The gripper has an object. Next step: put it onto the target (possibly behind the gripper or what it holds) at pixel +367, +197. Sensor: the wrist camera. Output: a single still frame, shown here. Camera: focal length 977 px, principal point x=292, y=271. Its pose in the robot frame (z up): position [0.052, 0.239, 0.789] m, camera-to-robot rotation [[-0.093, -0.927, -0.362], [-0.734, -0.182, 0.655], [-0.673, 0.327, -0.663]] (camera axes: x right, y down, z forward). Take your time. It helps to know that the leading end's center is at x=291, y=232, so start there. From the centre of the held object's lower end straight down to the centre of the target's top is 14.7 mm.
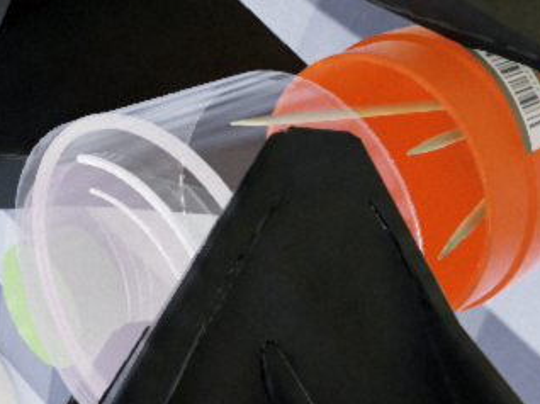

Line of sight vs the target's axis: 43 degrees
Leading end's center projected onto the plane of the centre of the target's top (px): x=354, y=204

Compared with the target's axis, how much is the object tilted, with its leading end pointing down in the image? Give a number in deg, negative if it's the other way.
-1

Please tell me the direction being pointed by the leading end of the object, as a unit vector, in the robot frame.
[0.02, 0.01, -1.00]

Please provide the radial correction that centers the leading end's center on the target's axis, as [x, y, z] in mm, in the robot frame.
[1.6, -2.7, 0.0]

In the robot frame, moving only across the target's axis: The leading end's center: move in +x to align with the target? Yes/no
Yes

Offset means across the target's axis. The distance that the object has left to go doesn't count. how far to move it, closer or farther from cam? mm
closer, 3 mm

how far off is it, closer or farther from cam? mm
farther, 3 mm

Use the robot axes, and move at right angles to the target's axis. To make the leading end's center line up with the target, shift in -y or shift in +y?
-y
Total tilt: 1 degree
